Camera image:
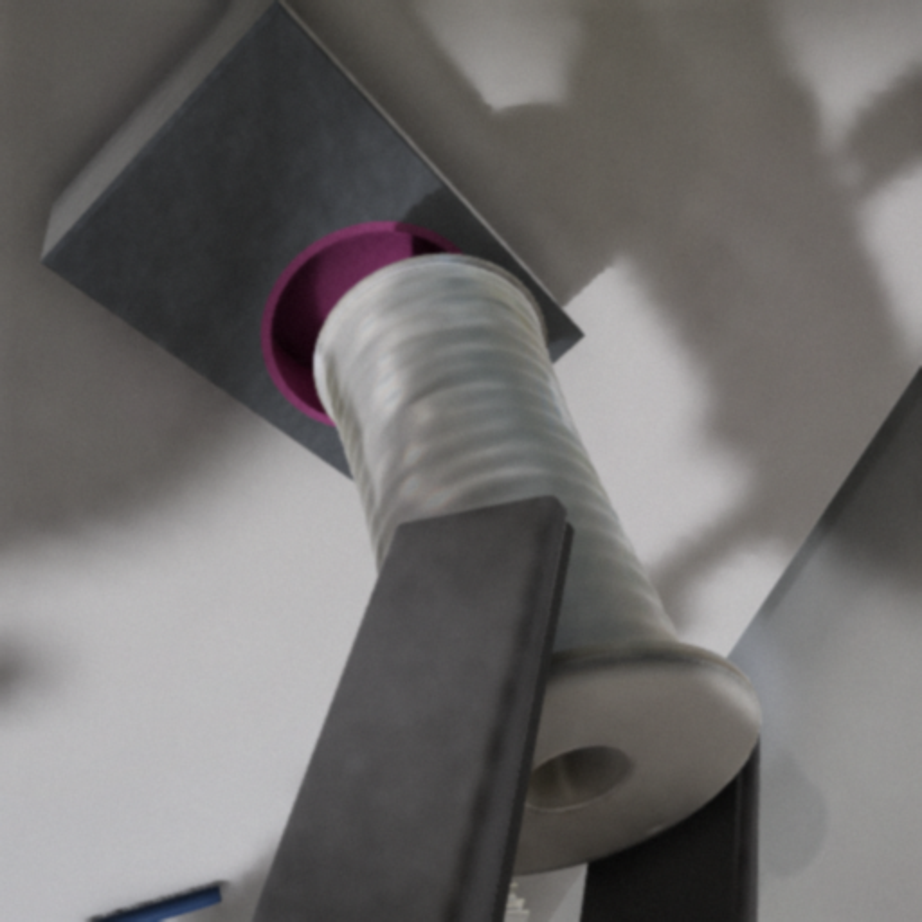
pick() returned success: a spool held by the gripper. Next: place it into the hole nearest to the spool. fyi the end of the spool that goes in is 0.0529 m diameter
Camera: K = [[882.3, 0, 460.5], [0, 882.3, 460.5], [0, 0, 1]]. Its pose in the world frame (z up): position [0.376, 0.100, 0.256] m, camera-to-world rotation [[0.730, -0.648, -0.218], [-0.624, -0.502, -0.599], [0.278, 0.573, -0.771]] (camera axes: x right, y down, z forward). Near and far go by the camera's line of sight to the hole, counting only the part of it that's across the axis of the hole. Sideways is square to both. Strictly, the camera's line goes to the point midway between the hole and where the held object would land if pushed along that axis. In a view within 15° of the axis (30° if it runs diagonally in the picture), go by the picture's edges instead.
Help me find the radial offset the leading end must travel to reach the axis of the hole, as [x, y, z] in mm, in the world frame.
[-10.1, -2.4, 0.0]

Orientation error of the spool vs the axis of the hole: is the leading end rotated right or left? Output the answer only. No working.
right

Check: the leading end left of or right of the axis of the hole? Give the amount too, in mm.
right, 8.7 mm

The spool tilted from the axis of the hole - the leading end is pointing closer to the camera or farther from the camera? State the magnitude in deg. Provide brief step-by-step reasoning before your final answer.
If it were straight, the spool would be seen about 33° from end-on
It's seen about 35° from end-on
Its tail end leans 35 - 33 = 2° farther from the camera, so its leading end points closer to the camera
Final answer: closer, 2°

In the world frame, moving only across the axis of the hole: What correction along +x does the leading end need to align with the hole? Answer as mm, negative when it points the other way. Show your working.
Move right ≈ -8.7 mm, along [0.94, -0.35, 0.00]
Move farther from the camera ≈ 5.7 mm, along [-0.35, -0.94, 0.00]
x: -8.7 × 0.94 + 5.7 × -0.35 = -10.2 mm
Final answer: -10.2

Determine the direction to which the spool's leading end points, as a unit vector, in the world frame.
[0.09, 0.01, -1.00]

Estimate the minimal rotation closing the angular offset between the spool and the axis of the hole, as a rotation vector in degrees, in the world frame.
[0, 5, 0]

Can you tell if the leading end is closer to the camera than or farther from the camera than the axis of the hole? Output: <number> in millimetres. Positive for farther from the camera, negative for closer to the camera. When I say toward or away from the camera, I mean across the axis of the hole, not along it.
-5.7

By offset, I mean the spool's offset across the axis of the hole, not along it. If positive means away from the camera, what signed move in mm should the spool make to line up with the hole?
+5.7 mm

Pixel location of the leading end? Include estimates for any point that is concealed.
(432, 361)

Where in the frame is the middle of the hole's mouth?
(378, 333)

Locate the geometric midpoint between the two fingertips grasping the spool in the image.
(594, 635)

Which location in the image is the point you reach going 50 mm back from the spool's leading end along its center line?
(484, 511)

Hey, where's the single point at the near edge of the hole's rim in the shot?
(333, 242)

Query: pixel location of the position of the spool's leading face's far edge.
(470, 442)

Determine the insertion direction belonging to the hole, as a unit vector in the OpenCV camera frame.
[-0.28, -0.57, 0.77]

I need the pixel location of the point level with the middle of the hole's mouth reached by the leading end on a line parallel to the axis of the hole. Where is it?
(400, 300)

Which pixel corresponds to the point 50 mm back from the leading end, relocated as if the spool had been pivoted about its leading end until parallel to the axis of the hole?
(502, 495)
